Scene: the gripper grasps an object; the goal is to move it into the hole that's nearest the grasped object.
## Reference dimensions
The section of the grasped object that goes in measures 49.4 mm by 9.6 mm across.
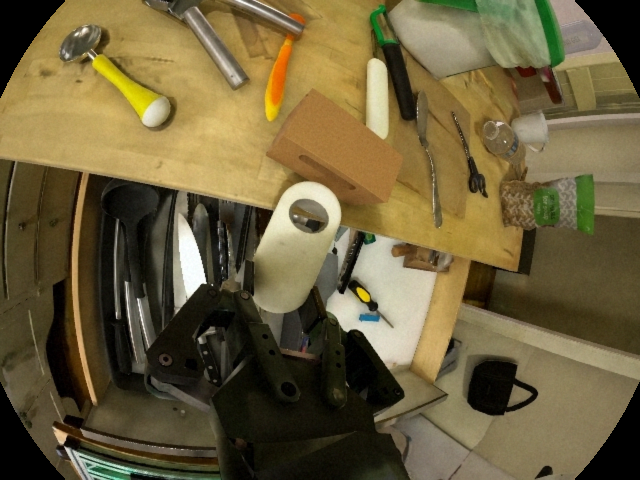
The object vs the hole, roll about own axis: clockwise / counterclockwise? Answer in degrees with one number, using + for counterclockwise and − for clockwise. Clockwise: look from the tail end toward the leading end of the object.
14
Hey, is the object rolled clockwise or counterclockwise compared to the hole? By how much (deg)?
14 degrees counterclockwise
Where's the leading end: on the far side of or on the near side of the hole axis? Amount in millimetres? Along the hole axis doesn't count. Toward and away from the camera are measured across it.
Can't tell exactly from this view: probably between 10 mm to the near side and 0 mm. I'd look again from closer, or from another side.
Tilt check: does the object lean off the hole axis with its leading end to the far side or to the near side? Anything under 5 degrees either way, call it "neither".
neither
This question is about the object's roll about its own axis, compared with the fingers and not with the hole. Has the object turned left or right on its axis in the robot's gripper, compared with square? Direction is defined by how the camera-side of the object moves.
Left
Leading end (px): (322, 185)
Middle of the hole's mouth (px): (327, 173)
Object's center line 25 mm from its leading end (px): (309, 213)
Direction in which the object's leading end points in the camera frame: [0.40, -0.91, 0.11]
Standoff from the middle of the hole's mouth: 12 mm
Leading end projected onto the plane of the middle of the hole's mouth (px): (328, 172)
